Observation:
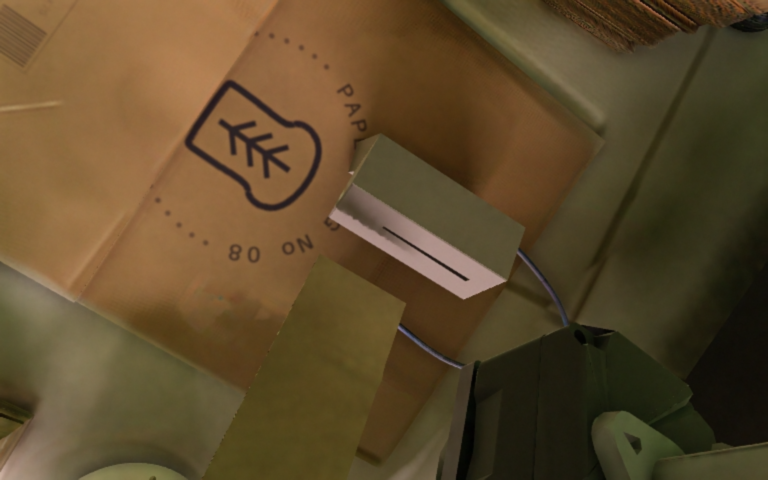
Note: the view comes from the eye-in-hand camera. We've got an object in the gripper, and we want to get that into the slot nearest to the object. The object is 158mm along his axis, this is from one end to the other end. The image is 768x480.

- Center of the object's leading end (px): [363, 279]
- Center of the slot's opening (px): [425, 254]
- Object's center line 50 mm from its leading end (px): [322, 377]
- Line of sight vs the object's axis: 53 deg
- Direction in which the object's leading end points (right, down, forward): [0.28, -0.68, 0.68]
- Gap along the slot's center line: 0.0225 m
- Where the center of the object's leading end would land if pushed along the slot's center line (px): [383, 239]
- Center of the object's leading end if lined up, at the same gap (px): [407, 296]
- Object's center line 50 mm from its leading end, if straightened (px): [310, 383]
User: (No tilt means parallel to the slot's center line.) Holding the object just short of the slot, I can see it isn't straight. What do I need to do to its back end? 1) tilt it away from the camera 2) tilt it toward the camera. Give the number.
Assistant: 1
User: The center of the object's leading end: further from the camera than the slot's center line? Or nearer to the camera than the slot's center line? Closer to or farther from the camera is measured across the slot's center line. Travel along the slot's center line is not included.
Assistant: Further
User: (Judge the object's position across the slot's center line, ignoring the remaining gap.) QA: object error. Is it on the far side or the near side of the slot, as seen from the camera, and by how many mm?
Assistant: Far side, 4.0 mm
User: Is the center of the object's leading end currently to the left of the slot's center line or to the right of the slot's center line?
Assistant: Left
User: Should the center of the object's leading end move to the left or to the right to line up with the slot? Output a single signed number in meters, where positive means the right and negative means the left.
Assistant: 0.0206
